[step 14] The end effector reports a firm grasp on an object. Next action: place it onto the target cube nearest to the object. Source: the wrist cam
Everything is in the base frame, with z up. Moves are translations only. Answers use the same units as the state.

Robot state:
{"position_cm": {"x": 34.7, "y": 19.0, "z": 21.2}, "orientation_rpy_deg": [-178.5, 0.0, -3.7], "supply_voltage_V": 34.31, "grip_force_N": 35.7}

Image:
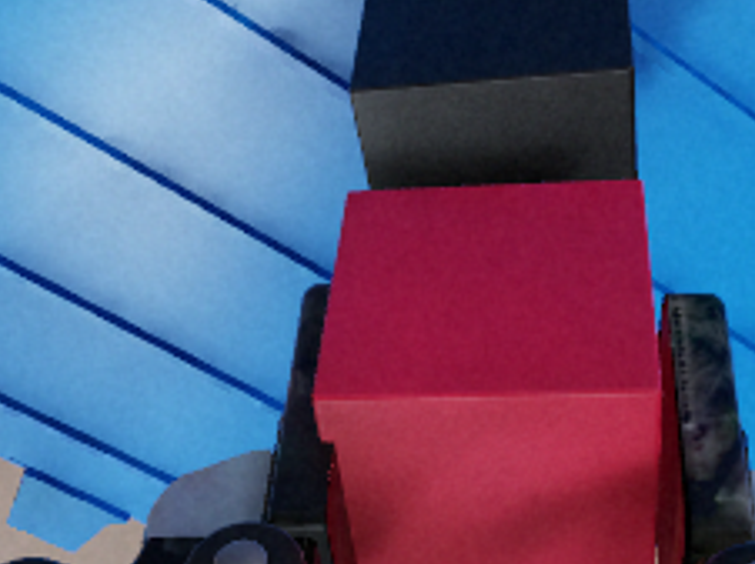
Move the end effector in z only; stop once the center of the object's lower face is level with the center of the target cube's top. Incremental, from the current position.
{"x": 0.0, "y": 0.0, "z": -1.4}
